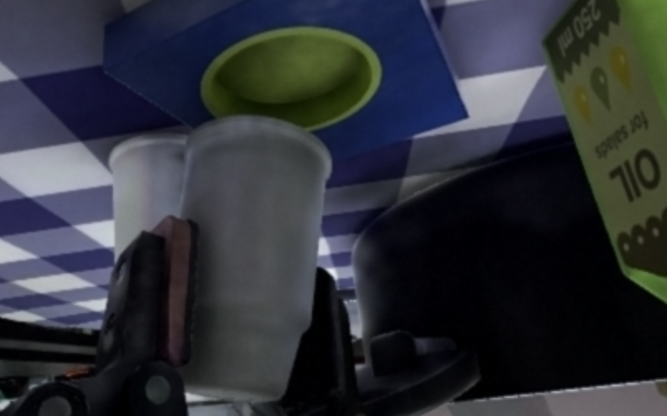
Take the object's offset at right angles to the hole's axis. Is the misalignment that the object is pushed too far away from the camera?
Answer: Yes

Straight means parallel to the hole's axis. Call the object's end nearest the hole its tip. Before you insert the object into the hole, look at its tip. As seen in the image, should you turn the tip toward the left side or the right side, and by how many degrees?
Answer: The left side, 10.8 degrees

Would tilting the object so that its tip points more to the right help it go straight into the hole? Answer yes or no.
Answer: no

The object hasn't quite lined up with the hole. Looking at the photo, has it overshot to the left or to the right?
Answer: It has overshot to the left.

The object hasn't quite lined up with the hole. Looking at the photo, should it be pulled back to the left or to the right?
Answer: It should be pulled back to the right.

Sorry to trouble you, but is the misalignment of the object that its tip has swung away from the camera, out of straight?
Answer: Yes

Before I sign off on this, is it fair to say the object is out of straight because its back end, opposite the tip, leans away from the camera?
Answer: No
